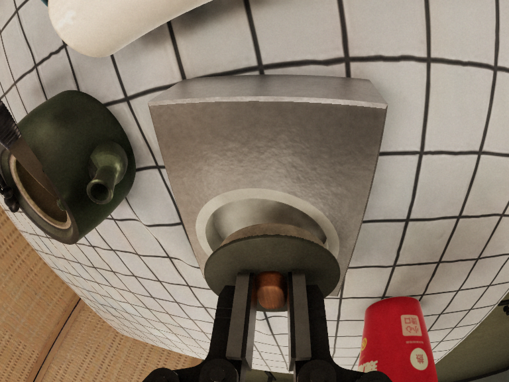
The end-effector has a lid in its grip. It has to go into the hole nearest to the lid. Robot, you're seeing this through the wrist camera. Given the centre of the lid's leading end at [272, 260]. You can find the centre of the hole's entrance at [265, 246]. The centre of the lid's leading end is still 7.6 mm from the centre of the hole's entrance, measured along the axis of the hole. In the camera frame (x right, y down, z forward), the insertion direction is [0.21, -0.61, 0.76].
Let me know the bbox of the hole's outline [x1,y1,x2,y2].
[205, 198, 328, 281]
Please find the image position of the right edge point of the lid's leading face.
[324, 264]
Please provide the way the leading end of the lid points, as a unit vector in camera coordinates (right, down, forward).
[0.06, -0.61, 0.79]
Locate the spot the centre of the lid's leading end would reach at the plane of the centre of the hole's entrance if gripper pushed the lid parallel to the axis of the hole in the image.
[275, 248]
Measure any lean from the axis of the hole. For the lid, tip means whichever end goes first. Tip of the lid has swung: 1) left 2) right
1
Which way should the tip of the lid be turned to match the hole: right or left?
Right
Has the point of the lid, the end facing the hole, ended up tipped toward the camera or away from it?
Away from it
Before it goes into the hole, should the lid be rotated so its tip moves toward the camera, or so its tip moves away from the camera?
It should be rotated so its tip moves toward the camera.
